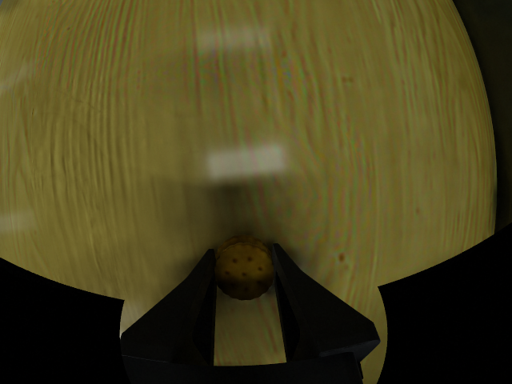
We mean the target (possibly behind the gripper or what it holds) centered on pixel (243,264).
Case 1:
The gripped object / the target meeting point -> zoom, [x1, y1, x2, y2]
[190, 190, 300, 300]
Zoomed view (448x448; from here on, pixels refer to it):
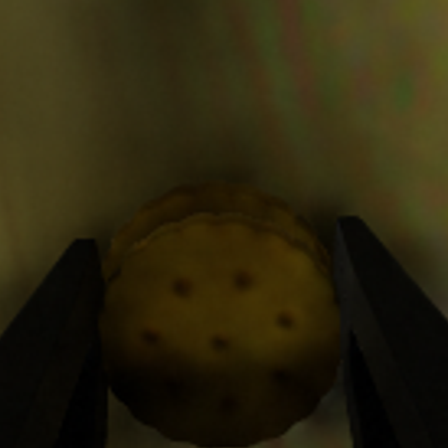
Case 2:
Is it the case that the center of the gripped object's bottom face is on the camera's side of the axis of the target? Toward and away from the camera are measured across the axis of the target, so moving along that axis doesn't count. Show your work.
Leading end at (220, 327), target at (216, 301)
Gap along the axis ≈ 3.7 mm
Pushed straight on, it lands at (220, 317)
Its miss has a component of 16.4 px away from the camera
Scale that way ≈ 6.29 px/mm
Offset = 16.4 / 6.29 = 2.6 mm
Answer: no
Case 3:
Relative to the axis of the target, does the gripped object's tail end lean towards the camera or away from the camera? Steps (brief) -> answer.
If it were straight, the gripped object would be seen about 23° from end-on
It's seen about 19° from end-on
Its tail end leans 23 - 19 = 4° towards the camera, so its leading end points away from the camera
Answer: towards
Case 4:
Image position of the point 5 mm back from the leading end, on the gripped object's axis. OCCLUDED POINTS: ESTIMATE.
(221, 339)
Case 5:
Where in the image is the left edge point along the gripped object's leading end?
(98, 330)
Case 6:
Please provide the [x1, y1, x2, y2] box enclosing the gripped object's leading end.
[98, 211, 340, 435]
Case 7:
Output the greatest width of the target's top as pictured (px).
235 px
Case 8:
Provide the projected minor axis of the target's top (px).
211 px
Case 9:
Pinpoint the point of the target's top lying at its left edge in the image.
(98, 304)
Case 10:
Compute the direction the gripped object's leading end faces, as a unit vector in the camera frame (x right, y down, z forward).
[-0.07, 0.01, 1.00]
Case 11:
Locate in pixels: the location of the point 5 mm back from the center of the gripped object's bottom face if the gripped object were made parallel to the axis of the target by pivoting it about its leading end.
(221, 342)
